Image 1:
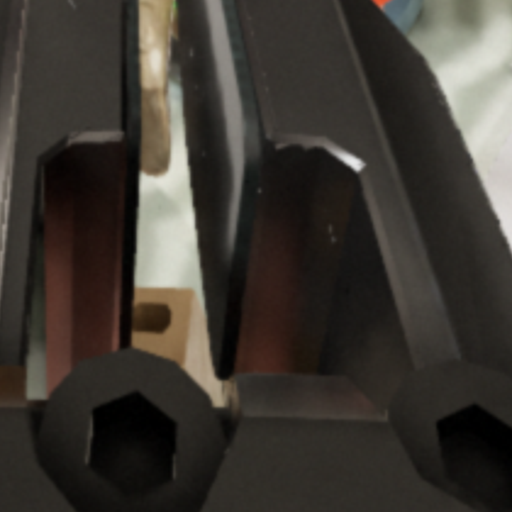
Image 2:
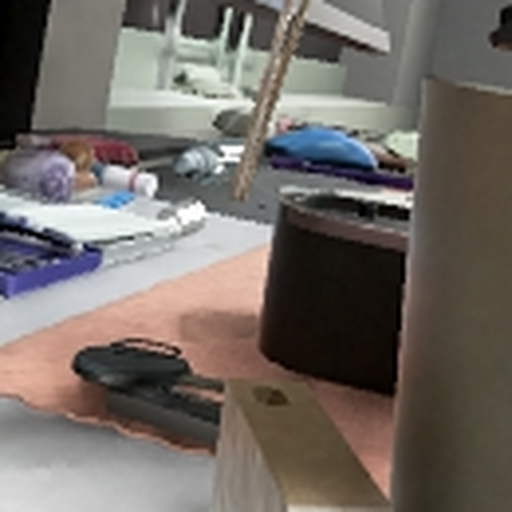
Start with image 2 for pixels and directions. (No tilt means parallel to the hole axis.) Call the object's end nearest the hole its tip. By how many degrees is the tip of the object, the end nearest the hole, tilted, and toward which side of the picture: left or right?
6° to the left
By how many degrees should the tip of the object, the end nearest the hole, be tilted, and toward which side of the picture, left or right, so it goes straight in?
6° to the right
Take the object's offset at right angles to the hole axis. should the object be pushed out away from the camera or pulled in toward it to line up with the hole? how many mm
pulled in toward the camera, 5.3 mm
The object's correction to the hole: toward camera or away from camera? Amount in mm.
Toward camera, 5.3 mm.
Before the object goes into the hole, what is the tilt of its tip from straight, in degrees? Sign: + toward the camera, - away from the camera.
+19°
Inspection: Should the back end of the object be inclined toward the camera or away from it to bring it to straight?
The back end should be inclined 19° toward the camera.
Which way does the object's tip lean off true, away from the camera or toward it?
Toward
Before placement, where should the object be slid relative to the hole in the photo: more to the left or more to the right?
It should be slid more to the right.
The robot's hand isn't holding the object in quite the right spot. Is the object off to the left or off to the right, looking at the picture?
It's off to the left.
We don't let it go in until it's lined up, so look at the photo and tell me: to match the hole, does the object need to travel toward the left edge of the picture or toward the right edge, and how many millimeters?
Toward the right edge, 9.4 mm
